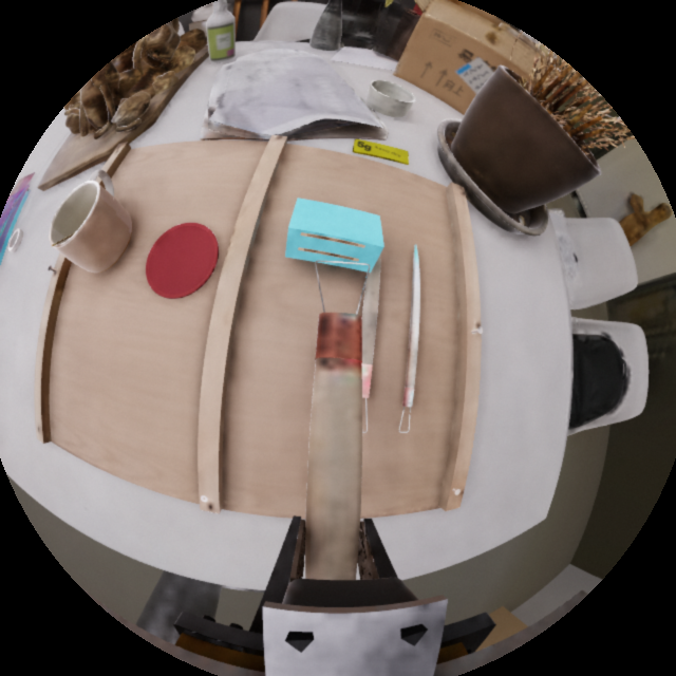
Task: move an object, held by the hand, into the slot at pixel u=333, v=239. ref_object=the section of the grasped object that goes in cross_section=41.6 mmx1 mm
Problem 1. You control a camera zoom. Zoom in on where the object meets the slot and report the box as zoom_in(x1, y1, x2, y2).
zoom_in(130, 190, 430, 490)
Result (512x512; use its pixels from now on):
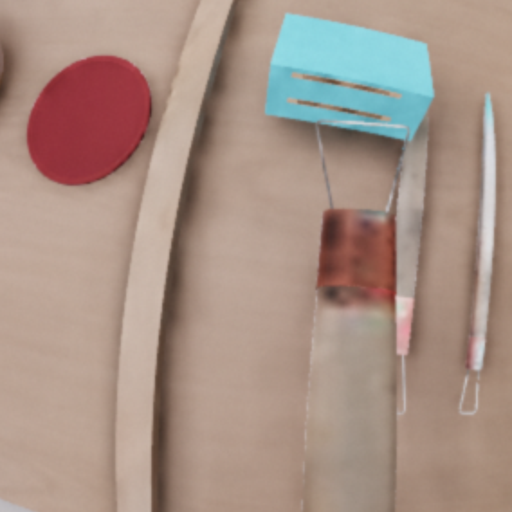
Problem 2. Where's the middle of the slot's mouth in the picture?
[347, 84]
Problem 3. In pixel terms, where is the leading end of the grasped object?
[363, 122]
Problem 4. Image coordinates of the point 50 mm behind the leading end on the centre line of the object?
[359, 218]
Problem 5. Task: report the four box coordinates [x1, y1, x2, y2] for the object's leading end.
[317, 118, 408, 127]
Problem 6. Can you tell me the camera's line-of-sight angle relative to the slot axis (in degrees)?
40 degrees
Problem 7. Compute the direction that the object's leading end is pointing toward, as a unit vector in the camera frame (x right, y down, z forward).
[0.04, -0.89, 0.46]
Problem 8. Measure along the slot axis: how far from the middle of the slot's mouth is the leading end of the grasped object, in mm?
23.0 mm
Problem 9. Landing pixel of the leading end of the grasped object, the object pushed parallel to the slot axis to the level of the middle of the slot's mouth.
[364, 89]
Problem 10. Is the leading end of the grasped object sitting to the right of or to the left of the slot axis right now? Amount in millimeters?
Right, 8.2 mm
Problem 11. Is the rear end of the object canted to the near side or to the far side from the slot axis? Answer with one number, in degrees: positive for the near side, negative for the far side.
0
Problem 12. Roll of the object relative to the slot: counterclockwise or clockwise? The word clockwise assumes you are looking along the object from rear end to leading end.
Counterclockwise
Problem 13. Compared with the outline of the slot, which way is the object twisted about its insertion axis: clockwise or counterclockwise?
It's twisted counterclockwise.
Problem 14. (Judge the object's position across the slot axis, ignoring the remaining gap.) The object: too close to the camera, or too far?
Too far
